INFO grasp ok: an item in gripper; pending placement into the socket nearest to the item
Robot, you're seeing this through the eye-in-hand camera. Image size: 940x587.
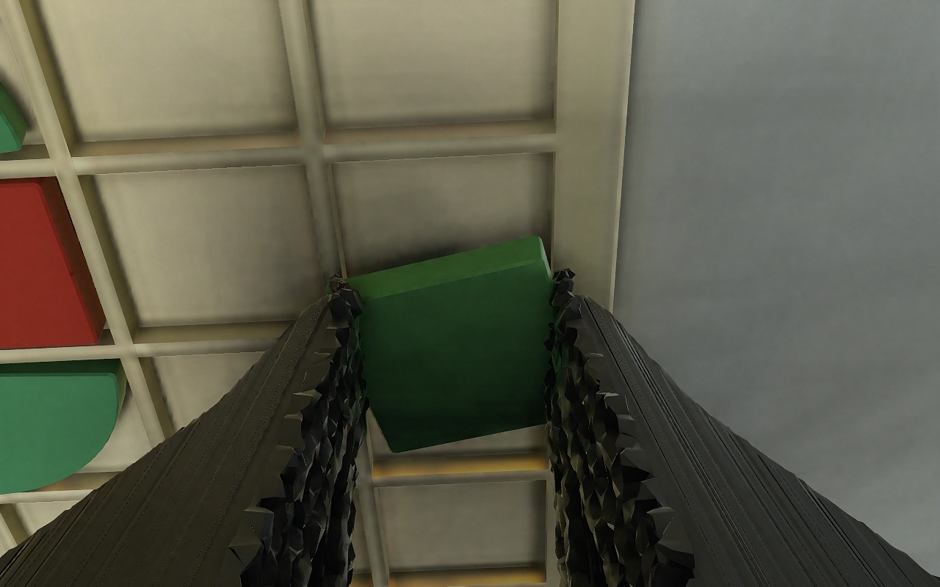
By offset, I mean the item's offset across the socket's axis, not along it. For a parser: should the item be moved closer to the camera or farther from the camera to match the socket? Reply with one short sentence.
It should be moved closer to the camera.
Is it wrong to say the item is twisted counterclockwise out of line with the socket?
No
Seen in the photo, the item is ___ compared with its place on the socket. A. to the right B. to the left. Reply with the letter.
A
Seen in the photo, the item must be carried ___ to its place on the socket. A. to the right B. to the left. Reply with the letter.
B
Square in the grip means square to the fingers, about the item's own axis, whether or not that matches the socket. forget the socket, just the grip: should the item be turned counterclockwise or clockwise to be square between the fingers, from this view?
clockwise
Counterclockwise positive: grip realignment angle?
-16.2°
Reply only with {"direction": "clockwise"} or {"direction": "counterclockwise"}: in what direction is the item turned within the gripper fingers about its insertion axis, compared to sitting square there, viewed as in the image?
{"direction": "counterclockwise"}
